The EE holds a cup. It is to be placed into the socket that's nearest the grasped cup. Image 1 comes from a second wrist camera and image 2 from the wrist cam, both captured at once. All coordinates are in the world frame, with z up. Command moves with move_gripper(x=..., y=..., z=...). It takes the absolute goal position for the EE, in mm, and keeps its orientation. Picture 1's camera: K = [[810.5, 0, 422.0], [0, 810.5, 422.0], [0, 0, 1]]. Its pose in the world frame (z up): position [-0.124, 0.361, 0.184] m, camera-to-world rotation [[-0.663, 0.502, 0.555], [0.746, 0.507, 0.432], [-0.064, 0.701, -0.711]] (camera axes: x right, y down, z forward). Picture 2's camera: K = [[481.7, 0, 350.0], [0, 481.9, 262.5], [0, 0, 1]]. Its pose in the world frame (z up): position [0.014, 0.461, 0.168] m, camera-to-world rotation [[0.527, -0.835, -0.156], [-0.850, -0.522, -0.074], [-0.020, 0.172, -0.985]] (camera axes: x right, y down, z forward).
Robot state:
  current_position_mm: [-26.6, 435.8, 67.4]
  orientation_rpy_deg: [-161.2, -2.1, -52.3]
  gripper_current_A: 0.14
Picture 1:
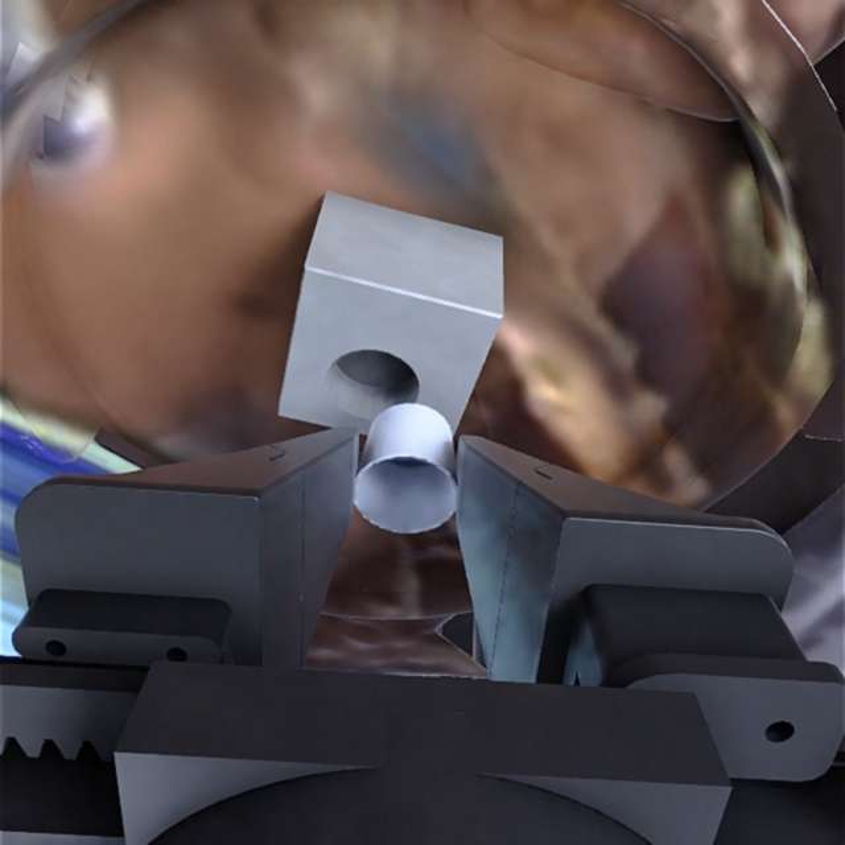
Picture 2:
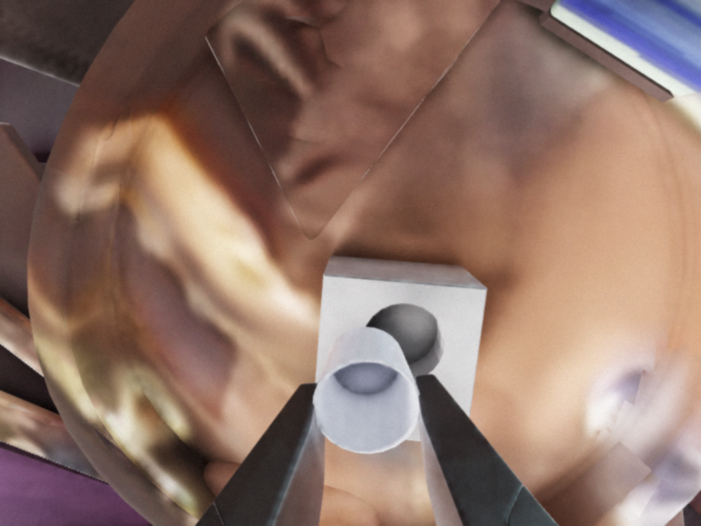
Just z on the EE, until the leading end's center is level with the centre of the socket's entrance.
move_gripper(x=-26.6, y=435.8, z=54.1)
